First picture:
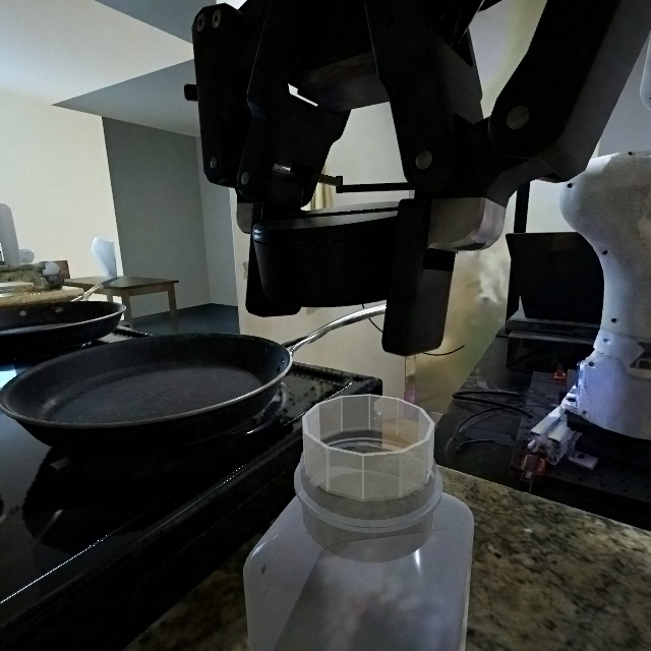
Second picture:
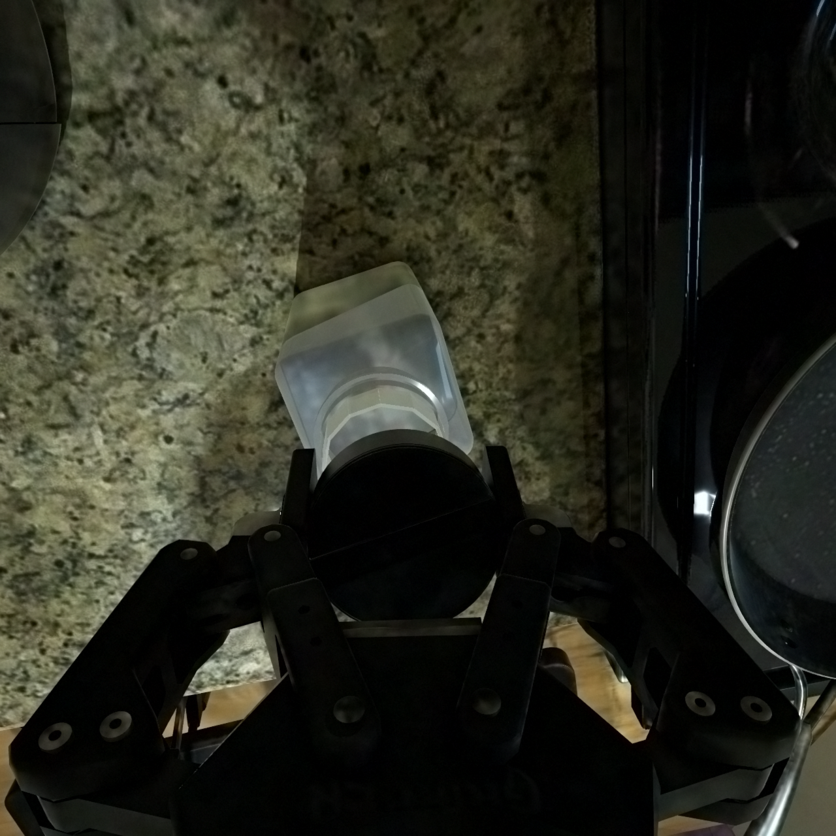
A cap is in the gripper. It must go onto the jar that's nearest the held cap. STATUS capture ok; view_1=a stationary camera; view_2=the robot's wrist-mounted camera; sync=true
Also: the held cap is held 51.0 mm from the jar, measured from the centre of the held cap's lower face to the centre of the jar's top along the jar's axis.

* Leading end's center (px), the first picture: (347, 279)
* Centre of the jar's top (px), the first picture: (366, 419)
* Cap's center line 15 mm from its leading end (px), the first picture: (342, 231)
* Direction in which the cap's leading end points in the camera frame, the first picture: [0.12, 0.92, 0.36]
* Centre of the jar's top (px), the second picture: (386, 462)
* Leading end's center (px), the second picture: (401, 515)
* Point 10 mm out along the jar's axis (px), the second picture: (387, 475)
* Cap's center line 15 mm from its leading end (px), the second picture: (404, 535)
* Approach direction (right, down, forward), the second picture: [-0.11, -0.40, 0.91]
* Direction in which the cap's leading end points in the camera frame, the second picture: [-0.09, -0.23, 0.97]
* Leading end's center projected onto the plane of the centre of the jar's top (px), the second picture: (388, 441)
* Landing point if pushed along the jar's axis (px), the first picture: (349, 427)

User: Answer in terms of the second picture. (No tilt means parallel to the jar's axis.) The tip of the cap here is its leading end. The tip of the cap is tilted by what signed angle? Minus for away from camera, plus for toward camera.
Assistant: -10.0°

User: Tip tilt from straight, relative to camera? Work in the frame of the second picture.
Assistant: 10.0° away from the camera.

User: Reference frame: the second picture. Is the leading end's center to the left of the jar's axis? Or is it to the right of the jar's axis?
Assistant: Right

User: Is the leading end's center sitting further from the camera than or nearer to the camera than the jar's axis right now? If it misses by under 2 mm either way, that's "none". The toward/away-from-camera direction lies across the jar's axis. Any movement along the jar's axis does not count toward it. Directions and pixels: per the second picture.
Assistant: Nearer
